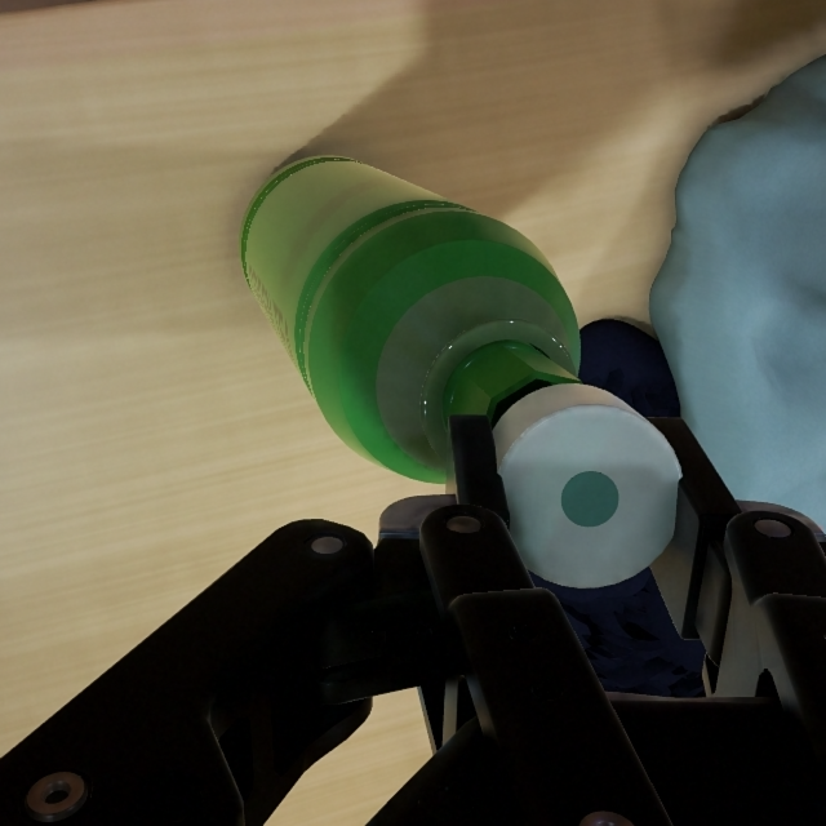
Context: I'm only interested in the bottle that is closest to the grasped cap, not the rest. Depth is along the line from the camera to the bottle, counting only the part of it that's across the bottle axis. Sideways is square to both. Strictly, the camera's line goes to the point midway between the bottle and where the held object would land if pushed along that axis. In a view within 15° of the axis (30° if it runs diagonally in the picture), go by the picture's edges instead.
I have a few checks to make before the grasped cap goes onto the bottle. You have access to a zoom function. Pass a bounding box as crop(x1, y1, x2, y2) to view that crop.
crop(460, 300, 790, 630)
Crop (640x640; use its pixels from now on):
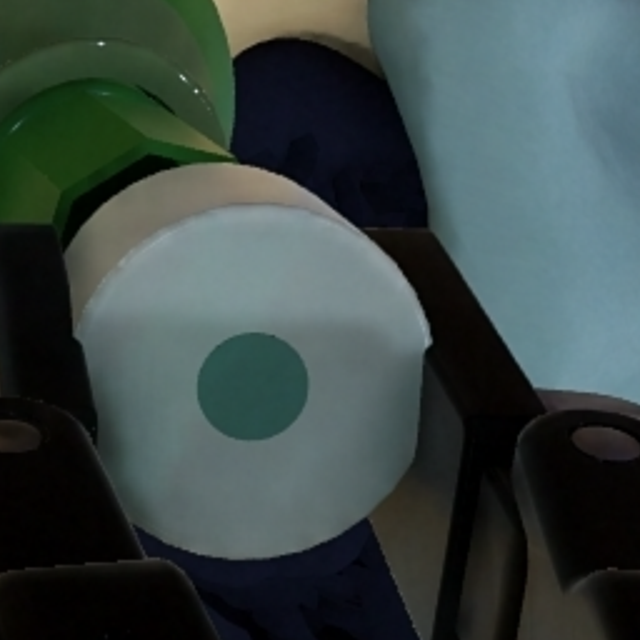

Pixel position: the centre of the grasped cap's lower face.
[208, 323]

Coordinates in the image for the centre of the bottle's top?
[153, 260]

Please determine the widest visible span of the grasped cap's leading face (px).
332

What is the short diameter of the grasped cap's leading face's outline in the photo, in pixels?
314

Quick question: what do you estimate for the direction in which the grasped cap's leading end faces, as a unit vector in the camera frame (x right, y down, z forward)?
[-0.01, -0.19, 0.98]

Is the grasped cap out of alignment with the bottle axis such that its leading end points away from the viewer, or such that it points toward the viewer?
away

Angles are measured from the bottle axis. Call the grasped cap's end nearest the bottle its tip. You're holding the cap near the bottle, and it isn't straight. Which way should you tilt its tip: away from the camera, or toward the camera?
toward

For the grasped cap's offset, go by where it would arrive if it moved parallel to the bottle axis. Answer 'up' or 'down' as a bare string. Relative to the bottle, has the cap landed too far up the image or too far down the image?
down

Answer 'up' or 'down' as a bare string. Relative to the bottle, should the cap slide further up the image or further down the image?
up

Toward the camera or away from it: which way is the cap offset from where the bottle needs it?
Away

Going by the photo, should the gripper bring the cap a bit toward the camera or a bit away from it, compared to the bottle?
A bit toward the camera, 2.8 mm.
